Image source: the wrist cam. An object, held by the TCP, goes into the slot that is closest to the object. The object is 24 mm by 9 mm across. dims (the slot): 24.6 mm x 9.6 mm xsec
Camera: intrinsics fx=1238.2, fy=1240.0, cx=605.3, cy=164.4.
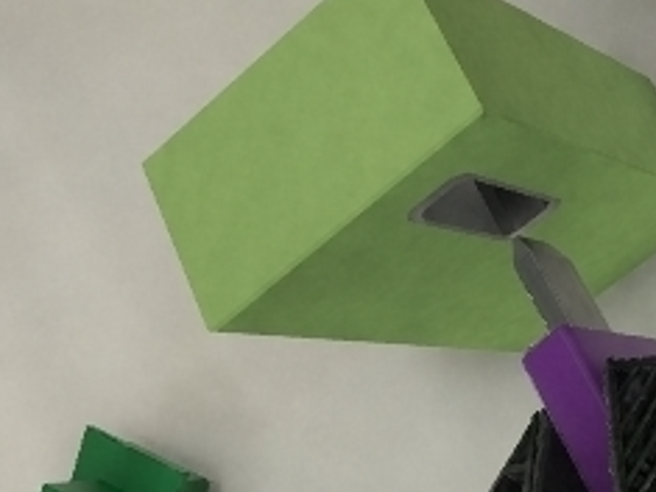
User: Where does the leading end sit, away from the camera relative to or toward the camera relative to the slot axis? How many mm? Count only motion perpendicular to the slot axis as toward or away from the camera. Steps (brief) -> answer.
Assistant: Leading end at (529, 241), slot at (488, 209)
Gap along the axis ≈ 8.9 mm
Pushed straight in, it lands at (502, 190)
Its miss has a component of 10.4 px toward the camera
Scale that way ≈ 2.84 px/mm
Offset = 10.4 / 2.84 = 3.7 mm
Final answer: toward, 3.7 mm
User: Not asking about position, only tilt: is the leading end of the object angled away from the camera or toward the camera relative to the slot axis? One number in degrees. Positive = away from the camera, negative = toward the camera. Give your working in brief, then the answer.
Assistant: If it were straight, the object would be seen about 68° from end-on
It's seen about 62° from end-on
Its back end leans 68 - 62 = 6° toward the camera, so its leading end points away from the camera
Final answer: 6
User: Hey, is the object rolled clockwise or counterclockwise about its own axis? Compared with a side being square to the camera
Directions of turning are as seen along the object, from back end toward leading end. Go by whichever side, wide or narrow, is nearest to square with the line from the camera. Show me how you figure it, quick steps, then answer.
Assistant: Across its leading end, its midline runs from (524, 245) to (534, 236)
Square to the camera, that would run from (523, 244) to (536, 237)
So it's rolled about 26° counterclockwise
Final answer: counterclockwise
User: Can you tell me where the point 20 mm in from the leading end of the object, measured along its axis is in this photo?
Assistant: (595, 356)
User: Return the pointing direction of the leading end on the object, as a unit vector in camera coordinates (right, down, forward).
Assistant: [-0.47, -0.74, 0.48]
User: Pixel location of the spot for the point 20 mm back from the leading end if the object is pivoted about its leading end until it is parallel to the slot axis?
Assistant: (595, 362)
